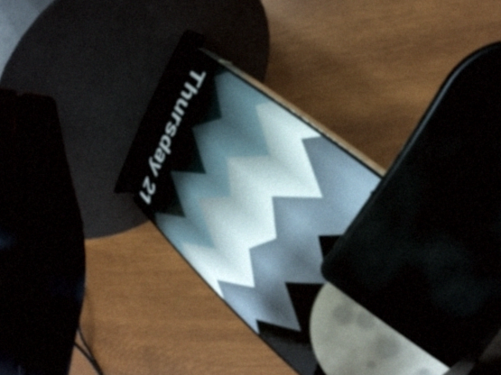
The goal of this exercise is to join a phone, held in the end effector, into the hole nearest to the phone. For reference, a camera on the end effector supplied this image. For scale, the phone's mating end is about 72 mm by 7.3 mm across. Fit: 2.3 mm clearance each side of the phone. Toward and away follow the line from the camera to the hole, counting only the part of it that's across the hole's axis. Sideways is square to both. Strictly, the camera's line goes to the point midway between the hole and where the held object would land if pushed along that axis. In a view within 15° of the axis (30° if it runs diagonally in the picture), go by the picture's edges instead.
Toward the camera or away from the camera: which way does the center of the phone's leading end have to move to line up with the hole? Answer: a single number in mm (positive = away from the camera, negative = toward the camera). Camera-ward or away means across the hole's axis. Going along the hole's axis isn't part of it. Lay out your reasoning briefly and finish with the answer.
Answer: Leading end at (159, 123), hole at (154, 118)
Gap along the axis ≈ 1.6 mm
Pushed straight in, it lands at (157, 121)
Its miss has a component of 3.5 px away from the camera
Scale that way ≈ 1.6 px/mm
Offset = 3.5 / 1.6 = 2.2 mm
So: -2.2

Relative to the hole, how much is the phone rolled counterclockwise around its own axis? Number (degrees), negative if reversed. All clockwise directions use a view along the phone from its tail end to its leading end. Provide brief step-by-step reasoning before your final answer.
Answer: Across its leading end, its midline runs from (134, 186) to (191, 50)
Matched to the hole, that would run from (132, 186) to (193, 51)
So it's rolled about 2° counterclockwise
So: 2

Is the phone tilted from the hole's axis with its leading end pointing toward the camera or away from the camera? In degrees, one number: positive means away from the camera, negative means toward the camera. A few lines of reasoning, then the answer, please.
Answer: If it were straight, the phone would be seen about 49° from end-on
It's seen about 48° from end-on
Its tail end leans 49 - 48 = 1° toward the camera, so its leading end points away from the camera
So: 1

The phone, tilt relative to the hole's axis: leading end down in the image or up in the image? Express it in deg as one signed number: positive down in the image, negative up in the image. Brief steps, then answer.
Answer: Leading end at (159, 123)
50 mm back along its center line: (241, 199)
If it were straight, that would be at (242, 200)
The difference has a component of 0.3 px up in the image
At about 2.96 px/mm, that's 0.3 / 2.96 = 0.1 mm
Its tail end leans asin(0.1 / 50) = 0° that way
So: 0
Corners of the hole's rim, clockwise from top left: (185, 29), (206, 37), (133, 191), (112, 193)
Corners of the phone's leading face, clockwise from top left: (184, 48), (197, 52), (140, 185), (127, 187)
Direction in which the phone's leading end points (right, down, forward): [-0.70, -0.59, 0.40]
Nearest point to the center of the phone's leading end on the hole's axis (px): (156, 120)
